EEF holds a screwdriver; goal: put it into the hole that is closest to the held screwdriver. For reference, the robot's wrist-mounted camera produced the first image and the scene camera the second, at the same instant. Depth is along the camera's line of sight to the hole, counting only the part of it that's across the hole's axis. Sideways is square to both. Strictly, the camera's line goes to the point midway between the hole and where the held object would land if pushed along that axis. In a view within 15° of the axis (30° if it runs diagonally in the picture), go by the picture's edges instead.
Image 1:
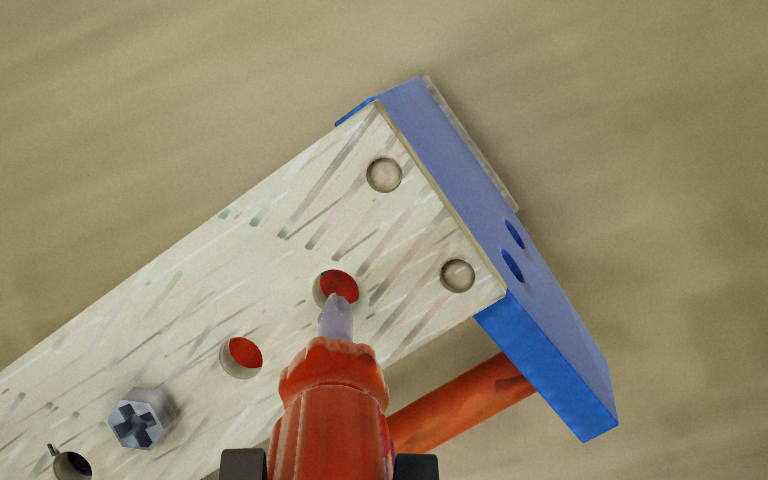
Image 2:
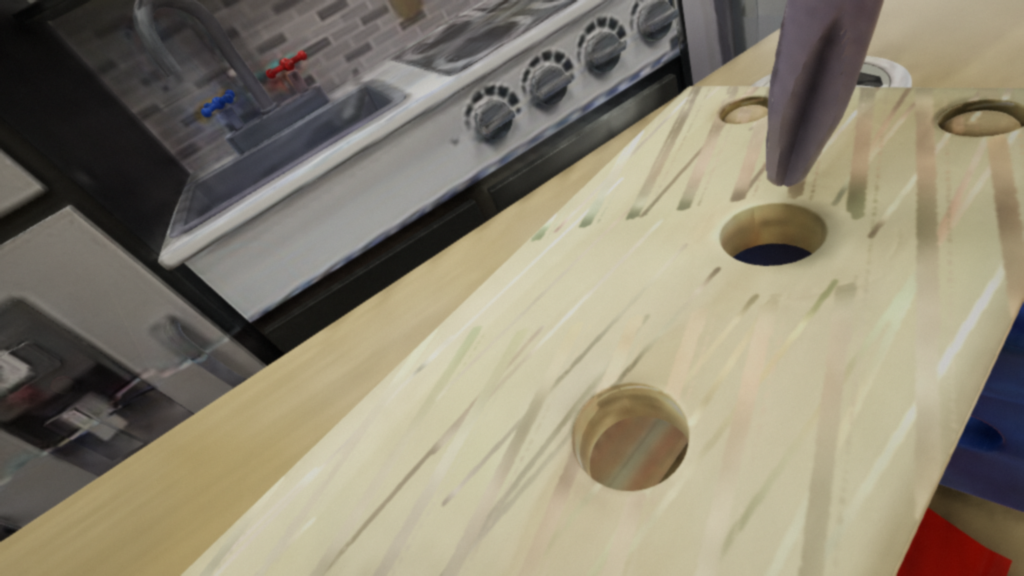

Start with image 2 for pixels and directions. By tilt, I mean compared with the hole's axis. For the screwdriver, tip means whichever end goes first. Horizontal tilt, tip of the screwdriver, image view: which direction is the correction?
Right

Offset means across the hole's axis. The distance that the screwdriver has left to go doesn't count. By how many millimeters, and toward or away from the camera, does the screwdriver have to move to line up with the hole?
1.5 mm toward the camera.

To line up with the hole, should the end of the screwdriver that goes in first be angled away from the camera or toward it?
away

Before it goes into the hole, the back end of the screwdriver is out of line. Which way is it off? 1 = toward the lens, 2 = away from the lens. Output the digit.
2

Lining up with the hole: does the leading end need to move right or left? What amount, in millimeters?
Left, 1.7 mm

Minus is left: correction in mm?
-1.7 mm
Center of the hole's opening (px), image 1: [335, 292]
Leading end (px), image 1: [335, 300]
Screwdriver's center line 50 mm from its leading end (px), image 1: [335, 373]
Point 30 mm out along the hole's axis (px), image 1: [309, 326]
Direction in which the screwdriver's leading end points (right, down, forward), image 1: [-0.05, -0.28, 0.96]
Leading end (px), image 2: [782, 180]
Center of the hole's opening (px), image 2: [770, 232]
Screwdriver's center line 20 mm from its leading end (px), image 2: [825, 31]
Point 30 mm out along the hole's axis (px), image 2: [766, 40]
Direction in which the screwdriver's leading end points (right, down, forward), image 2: [0.14, 0.73, 0.67]
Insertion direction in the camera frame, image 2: [0.37, 0.68, 0.64]
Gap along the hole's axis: 8.7 mm
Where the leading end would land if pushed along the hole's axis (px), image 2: [782, 225]
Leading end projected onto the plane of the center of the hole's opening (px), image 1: [342, 291]

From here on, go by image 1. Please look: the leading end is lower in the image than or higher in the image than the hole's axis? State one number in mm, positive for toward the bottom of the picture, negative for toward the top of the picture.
-0.5

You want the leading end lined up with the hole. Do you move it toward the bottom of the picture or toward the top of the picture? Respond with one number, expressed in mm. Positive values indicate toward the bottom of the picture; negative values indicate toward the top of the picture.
0.5
